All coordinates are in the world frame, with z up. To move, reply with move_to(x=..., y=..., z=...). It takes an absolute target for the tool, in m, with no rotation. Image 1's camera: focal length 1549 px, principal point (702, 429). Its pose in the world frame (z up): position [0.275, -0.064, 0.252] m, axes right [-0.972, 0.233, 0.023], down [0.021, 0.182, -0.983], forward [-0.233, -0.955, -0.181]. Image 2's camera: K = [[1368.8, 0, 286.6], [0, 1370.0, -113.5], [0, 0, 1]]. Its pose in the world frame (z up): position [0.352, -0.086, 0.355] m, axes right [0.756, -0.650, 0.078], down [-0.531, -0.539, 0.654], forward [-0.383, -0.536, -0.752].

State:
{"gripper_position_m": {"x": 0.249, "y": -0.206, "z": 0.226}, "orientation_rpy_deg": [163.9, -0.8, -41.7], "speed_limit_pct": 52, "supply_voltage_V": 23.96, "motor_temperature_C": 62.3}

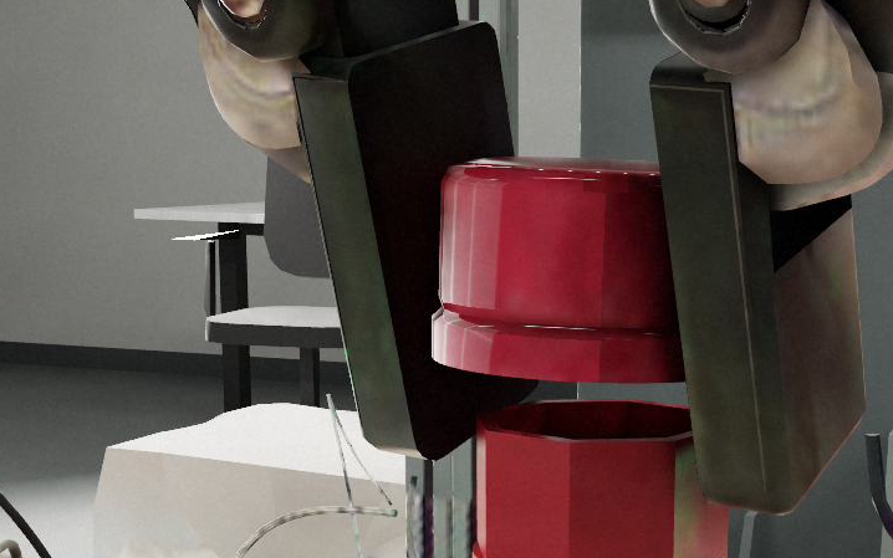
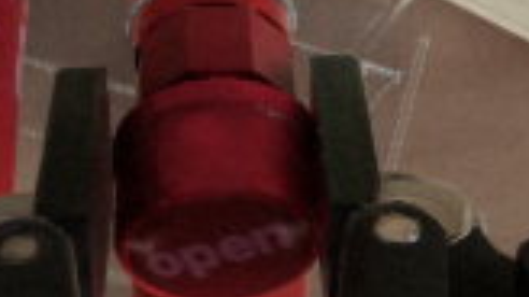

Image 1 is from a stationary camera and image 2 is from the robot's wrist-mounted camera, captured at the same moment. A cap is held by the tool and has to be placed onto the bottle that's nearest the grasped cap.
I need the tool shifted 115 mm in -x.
move_to(x=0.134, y=-0.206, z=0.226)
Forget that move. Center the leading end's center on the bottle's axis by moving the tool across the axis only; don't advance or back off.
move_to(x=0.248, y=-0.207, z=0.226)
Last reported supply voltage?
23.96 V
